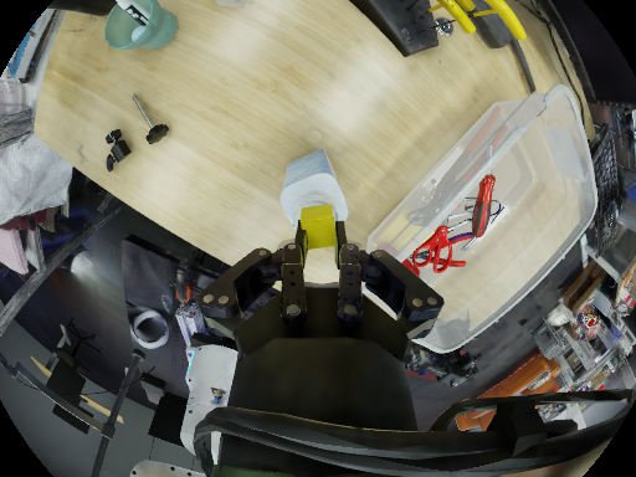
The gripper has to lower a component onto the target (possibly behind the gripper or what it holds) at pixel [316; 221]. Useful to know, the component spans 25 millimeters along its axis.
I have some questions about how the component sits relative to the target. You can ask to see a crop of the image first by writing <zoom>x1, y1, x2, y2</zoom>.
<zoom>240, 140, 370, 270</zoom>
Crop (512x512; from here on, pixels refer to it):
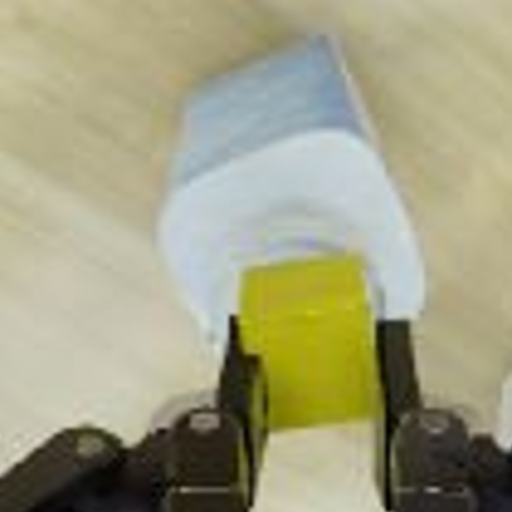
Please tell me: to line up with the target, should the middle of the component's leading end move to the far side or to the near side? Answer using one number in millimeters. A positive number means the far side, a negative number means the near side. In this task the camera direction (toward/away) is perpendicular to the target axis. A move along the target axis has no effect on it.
3.8
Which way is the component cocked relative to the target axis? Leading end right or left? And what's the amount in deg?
0°
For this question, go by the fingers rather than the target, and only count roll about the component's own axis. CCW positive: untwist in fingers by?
-8°
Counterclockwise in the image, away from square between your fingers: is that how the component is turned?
Yes
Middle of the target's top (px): [299, 321]
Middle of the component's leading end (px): [307, 312]
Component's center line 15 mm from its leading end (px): [310, 346]
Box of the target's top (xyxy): [211, 239, 387, 397]
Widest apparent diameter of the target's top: 177 px
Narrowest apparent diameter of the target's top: 157 px
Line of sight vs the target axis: 28°
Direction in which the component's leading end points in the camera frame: [-0.03, -0.52, 0.85]
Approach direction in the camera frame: [-0.04, -0.53, 0.85]
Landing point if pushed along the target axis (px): [307, 305]
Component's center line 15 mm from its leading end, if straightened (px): [310, 347]
